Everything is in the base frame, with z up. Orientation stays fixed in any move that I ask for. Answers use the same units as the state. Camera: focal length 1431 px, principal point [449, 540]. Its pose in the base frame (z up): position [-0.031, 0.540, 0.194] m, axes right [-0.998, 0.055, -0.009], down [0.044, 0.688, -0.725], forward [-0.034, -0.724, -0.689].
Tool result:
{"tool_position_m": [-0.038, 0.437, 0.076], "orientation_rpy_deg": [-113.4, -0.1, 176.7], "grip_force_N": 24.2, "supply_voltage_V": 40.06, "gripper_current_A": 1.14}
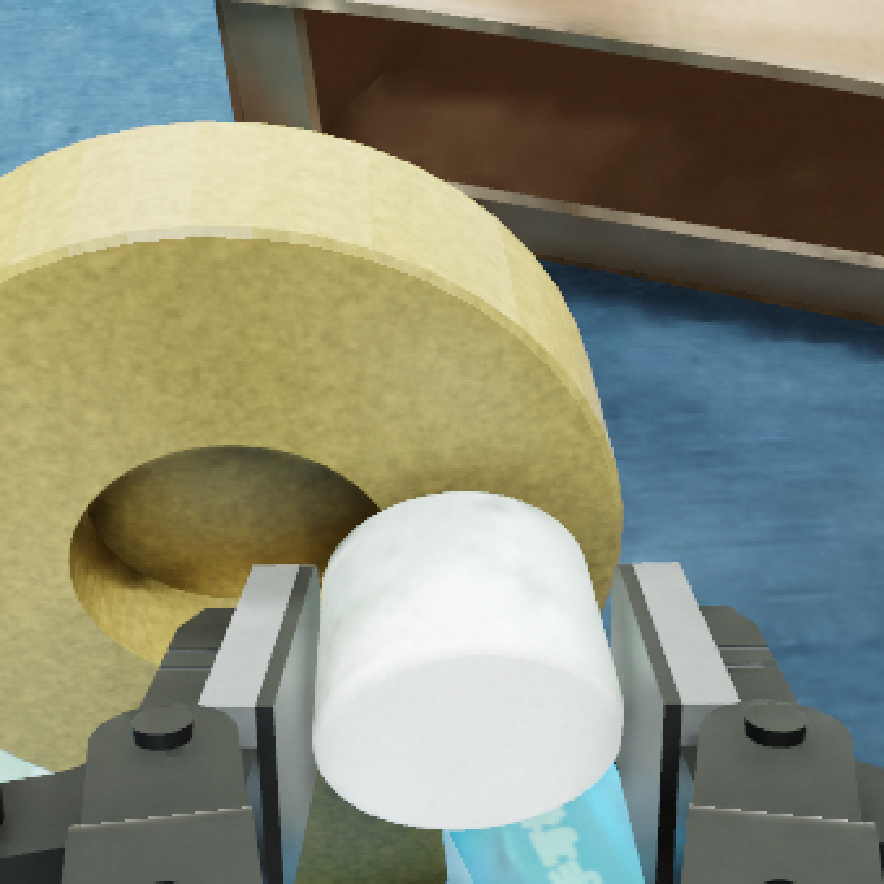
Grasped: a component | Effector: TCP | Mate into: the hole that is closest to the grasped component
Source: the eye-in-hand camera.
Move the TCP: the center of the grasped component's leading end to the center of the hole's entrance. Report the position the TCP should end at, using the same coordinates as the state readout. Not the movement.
[-0.013, 0.435, 0.077]
